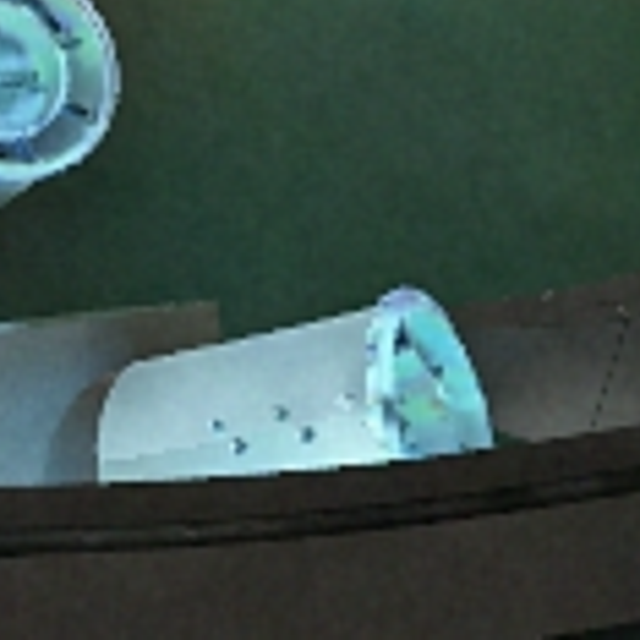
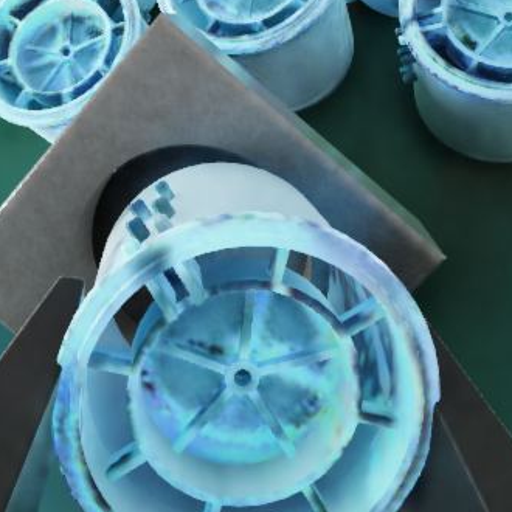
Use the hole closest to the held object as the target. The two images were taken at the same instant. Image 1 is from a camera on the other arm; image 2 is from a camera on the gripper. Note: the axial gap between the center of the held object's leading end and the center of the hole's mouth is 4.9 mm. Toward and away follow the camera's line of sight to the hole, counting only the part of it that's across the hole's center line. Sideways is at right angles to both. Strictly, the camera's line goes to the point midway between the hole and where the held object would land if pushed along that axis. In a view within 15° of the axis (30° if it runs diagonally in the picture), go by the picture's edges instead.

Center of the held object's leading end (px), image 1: (166, 485)
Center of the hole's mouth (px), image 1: (127, 507)
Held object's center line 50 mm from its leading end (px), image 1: (419, 433)
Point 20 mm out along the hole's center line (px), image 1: (222, 503)
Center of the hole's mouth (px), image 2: (190, 262)
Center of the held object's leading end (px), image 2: (219, 278)
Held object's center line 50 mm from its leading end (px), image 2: (246, 393)
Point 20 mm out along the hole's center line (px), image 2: (178, 296)
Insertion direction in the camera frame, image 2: [0.08, -0.12, 0.99]
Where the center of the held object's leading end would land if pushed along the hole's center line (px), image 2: (221, 270)
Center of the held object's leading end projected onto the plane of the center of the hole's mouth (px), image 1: (144, 485)
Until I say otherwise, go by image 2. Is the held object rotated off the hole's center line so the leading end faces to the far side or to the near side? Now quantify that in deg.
Far side, 3°
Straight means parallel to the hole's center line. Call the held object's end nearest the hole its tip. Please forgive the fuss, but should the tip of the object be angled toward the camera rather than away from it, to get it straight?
Yes
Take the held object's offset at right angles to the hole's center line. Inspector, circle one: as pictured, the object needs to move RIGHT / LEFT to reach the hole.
Left
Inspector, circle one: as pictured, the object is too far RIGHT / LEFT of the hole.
Right
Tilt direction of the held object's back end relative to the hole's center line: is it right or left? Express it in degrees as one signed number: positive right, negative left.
9
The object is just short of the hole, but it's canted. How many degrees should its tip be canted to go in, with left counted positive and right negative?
-9°
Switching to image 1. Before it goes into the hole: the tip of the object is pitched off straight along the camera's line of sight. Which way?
Toward the lens
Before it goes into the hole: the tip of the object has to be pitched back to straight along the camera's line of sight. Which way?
Away from the lens
